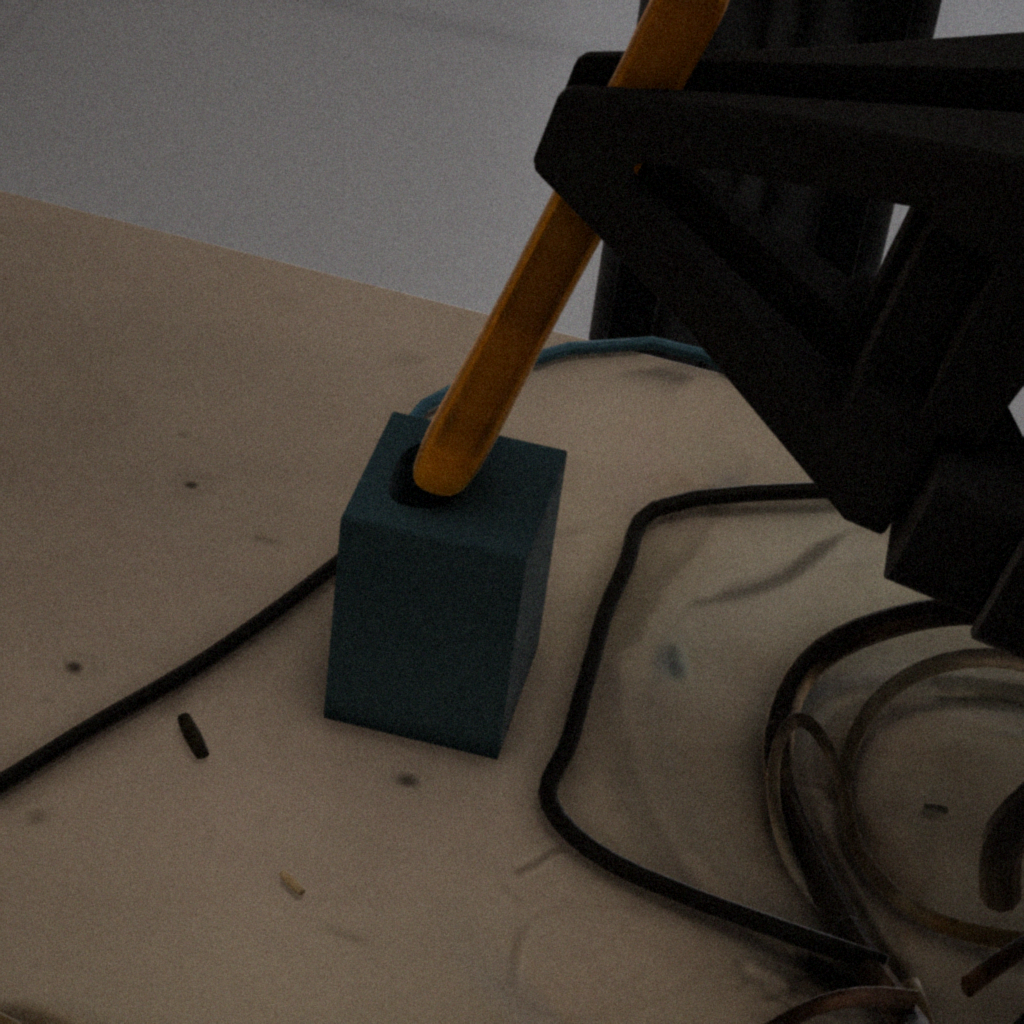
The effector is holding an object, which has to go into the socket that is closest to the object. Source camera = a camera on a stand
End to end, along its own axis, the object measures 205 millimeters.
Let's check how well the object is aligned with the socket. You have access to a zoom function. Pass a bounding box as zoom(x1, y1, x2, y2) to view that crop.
zoom(250, 170, 690, 610)
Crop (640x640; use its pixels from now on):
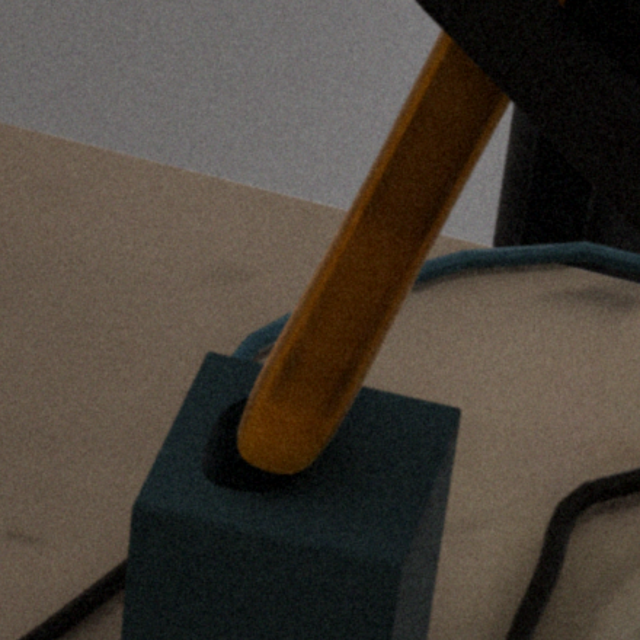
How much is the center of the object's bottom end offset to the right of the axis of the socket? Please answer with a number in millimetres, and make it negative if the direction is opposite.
1.3
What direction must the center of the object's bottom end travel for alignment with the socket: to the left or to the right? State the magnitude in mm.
1.3 mm left
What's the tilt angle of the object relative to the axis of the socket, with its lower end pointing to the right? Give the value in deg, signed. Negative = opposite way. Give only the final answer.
-18
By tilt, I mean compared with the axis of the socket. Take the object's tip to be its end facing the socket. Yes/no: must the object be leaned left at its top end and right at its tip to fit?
yes
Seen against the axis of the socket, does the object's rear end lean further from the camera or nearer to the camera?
Further
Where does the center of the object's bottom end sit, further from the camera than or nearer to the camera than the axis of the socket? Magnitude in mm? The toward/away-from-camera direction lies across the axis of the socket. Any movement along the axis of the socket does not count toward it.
2.9 mm nearer
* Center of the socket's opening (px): [260, 443]
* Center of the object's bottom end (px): [270, 450]
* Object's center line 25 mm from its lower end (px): [356, 289]
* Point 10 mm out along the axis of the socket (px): [267, 376]
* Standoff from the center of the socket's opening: 1.3 mm
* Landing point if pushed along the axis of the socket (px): [269, 459]
